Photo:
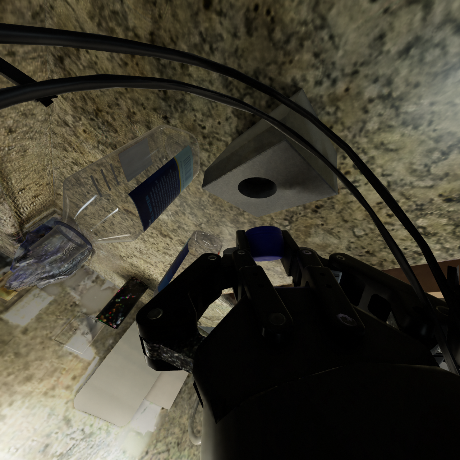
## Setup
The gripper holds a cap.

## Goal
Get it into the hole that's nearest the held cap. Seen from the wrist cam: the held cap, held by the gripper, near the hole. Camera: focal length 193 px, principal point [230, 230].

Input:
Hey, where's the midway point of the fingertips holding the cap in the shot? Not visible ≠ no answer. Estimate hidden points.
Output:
[260, 240]
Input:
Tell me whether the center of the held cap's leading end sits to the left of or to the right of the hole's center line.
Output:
right
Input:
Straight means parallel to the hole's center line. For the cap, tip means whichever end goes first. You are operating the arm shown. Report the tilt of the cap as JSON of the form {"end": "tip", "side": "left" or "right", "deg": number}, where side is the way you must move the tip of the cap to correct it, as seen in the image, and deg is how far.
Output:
{"end": "tip", "side": "right", "deg": 9}
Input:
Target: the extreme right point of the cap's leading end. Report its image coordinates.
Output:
[280, 229]
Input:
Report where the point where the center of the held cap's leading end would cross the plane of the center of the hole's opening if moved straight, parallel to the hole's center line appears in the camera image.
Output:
[264, 197]
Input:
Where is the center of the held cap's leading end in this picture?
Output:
[262, 231]
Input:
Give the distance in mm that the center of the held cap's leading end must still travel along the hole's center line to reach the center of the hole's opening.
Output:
31.5 mm
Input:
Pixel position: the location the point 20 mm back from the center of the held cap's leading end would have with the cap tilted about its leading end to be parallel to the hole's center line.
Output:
[261, 254]
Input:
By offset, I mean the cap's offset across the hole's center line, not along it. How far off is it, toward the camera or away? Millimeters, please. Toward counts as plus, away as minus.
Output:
-13.9 mm
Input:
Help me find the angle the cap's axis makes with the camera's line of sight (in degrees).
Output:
73°
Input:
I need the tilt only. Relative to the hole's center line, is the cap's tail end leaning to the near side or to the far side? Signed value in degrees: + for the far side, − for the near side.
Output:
+3
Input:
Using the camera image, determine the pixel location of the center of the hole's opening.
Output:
[257, 188]
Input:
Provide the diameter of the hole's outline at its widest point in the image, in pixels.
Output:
39 px
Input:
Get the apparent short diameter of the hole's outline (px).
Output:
21 px
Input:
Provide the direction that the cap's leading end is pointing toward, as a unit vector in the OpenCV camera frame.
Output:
[-0.04, -0.95, 0.30]
